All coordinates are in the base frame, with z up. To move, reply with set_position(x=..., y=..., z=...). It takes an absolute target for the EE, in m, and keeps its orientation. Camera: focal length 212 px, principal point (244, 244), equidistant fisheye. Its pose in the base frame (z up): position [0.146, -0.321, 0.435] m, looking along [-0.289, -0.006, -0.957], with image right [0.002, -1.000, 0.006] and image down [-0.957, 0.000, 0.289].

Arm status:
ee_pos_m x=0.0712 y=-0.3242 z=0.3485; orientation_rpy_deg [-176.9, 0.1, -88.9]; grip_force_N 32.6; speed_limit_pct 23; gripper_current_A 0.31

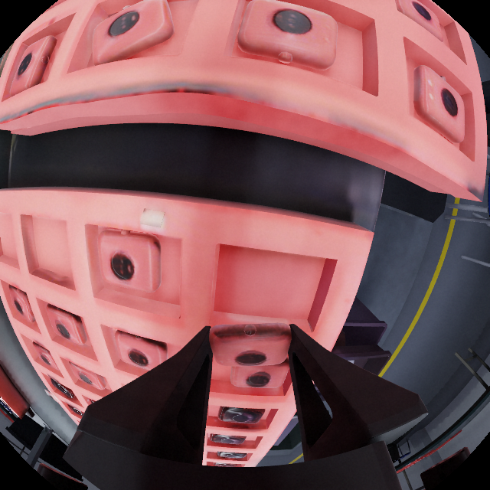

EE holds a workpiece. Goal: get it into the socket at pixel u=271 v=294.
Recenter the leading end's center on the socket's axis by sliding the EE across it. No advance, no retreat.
set_position(x=0.0961, y=-0.3350, z=0.3485)
